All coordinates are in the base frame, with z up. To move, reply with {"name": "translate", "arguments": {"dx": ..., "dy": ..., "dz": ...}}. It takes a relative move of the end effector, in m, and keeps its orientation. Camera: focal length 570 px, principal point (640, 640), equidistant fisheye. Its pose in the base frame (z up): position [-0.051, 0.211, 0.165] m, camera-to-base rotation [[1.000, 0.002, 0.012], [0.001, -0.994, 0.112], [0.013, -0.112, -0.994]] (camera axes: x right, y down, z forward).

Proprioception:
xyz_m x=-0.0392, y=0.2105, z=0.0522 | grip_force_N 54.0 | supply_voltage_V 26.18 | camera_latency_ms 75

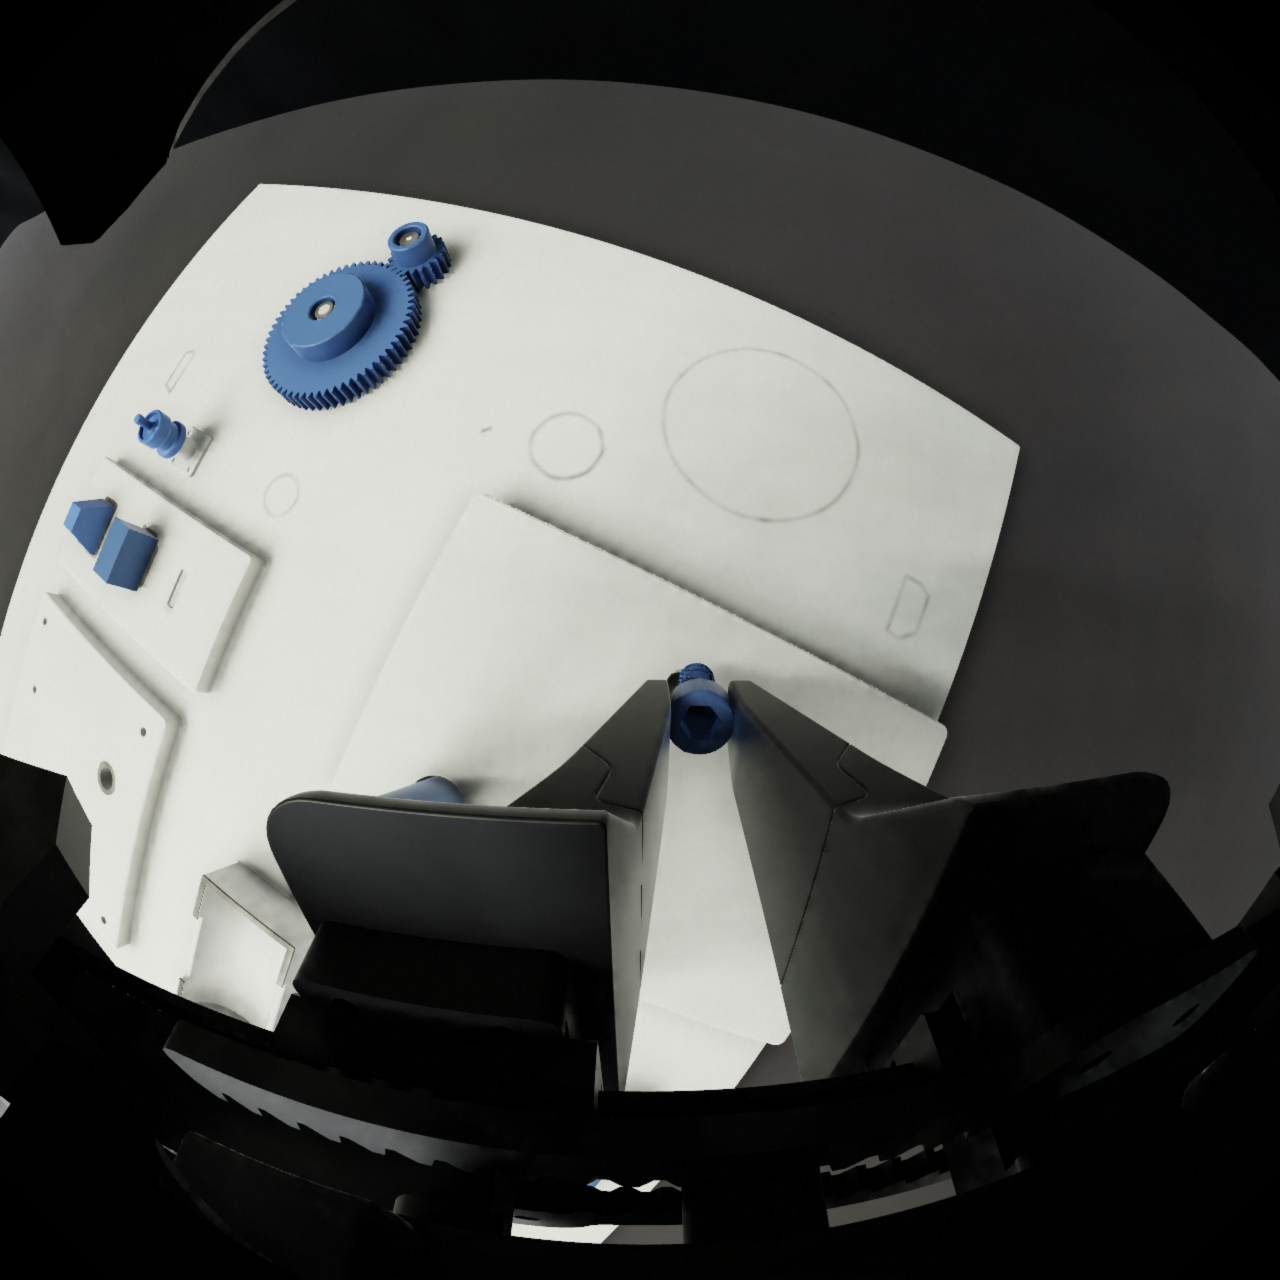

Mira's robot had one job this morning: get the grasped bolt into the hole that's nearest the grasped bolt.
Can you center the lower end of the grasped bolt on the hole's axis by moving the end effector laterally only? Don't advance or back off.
{"name": "translate", "arguments": {"dx": -0.0015, "dy": -0.0012, "dz": 0.0000}}
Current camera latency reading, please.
75 ms
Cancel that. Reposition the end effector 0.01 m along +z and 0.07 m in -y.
{"name": "translate", "arguments": {"dx": 0.0000, "dy": -0.0700, "dz": 0.0100}}
